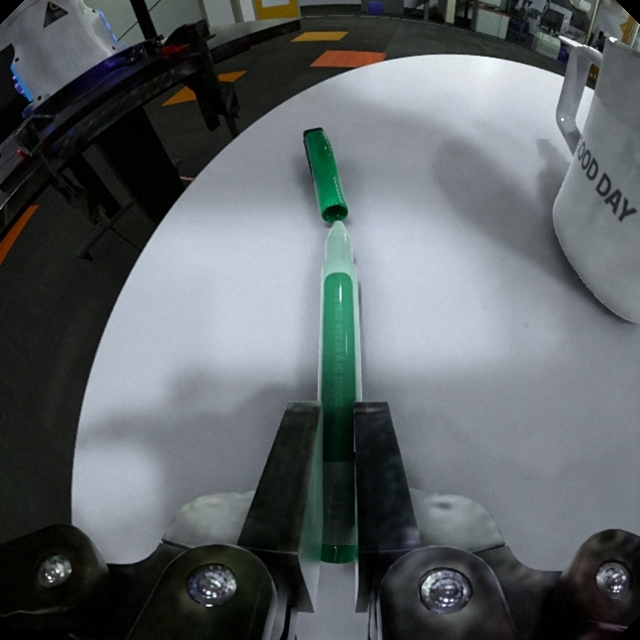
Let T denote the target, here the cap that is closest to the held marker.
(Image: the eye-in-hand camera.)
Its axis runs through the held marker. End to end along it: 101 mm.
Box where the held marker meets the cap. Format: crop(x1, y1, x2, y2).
crop(290, 150, 400, 260)
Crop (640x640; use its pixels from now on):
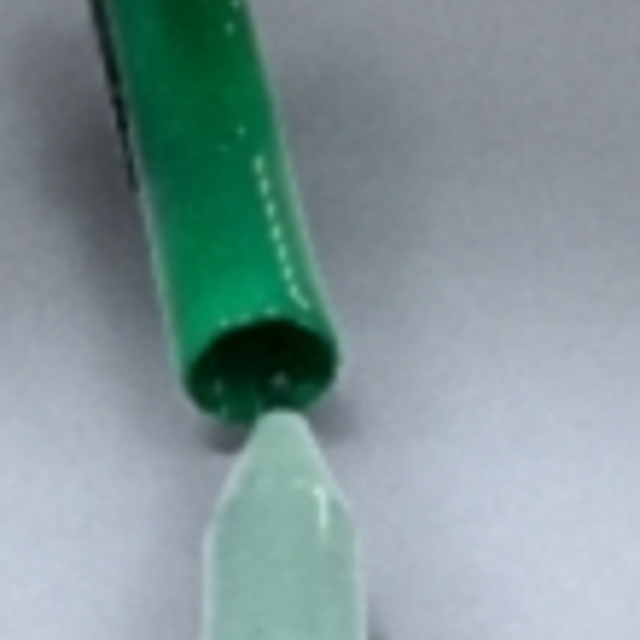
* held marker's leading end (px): x=279, y=373
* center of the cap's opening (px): x=262, y=371
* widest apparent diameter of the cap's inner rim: 144 px
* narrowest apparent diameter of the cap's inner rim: 96 px
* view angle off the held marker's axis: 40 degrees
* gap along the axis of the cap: 3 mm
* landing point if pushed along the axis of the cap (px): x=269, y=337
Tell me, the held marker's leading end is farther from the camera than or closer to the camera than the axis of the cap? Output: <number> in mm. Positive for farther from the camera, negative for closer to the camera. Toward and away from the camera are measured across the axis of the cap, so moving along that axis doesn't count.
-3
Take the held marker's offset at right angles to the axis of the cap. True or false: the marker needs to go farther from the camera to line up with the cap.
True
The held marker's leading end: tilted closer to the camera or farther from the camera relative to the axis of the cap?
farther
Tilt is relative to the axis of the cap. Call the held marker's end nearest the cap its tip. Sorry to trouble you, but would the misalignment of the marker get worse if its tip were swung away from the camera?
Yes
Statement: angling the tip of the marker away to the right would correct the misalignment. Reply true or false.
false
